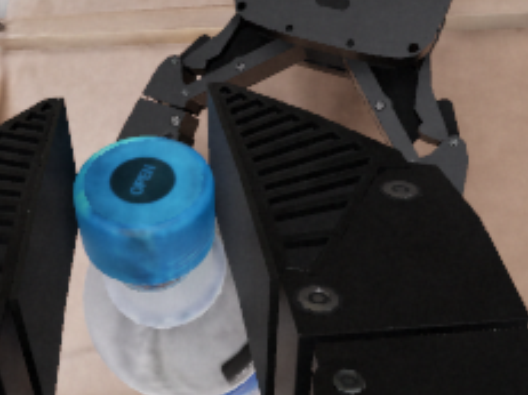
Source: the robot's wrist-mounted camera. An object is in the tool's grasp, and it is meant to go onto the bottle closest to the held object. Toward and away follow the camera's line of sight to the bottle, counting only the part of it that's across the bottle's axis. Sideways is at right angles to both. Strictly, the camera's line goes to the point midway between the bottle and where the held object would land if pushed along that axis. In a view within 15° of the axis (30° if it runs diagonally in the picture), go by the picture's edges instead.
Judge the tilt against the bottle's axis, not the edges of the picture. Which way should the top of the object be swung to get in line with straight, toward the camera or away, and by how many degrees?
Toward the camera, 15°
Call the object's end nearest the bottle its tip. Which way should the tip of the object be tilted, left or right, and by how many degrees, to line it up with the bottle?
Right, 15 degrees
